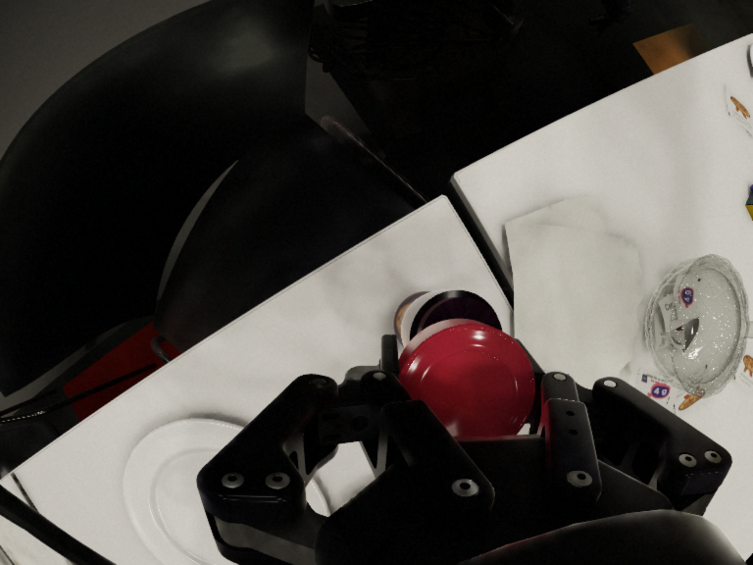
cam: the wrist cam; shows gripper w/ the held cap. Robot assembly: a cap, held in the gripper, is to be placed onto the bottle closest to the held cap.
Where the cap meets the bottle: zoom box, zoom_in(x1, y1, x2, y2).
zoom_in(300, 280, 560, 540)
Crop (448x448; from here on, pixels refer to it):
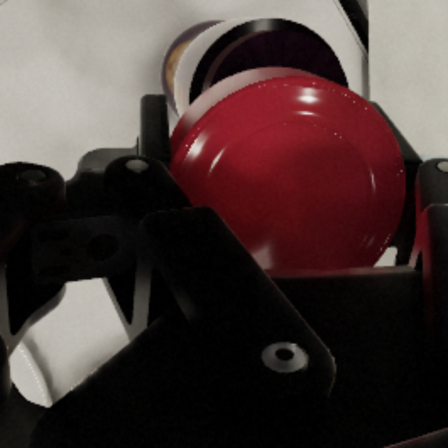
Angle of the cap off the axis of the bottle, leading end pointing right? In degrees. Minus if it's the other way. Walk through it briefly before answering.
Leading end at x=270, y=174
20 mm back along its center line: x=289, y=199
If it were straight, that would be at x=295, y=195
The difference has a component of 6.4 px left
At about 4.79 px/mm, that's 6.4 / 4.79 = 1.3 mm
Its rear end leans asin(1.3 / 20) = 4° that way, so its leading end points right
Answer: 4
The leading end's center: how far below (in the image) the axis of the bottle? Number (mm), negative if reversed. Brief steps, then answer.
Leading end at x=270, y=174, bottle at x=280, y=104
Gap along the axis ≈ 35.3 mm
Pushed straight on, it lands at x=239, y=146
Its miss has a component of 40.8 px down in the image
Scale that way ≈ 3.51 px/mm
Offset = 40.8 / 3.51 = 11.6 mm
Answer: 11.6
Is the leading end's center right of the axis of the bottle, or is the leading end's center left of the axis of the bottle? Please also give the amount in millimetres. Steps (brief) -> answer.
Leading end at x=270, y=174, bottle at x=280, y=104
Gap along the axis ≈ 35.3 mm
Pushed straight on, it lands at x=239, y=146
Its miss has a component of 40.8 px left
Scale that way ≈ 3.46 px/mm
Offset = 40.8 / 3.46 = 11.8 mm
Answer: Left, 11.8 mm
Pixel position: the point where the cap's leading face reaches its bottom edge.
x=266, y=273
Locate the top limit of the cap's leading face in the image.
x=273, y=66
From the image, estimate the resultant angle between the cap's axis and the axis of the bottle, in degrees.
4°
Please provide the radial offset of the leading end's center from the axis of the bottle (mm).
16.5 mm
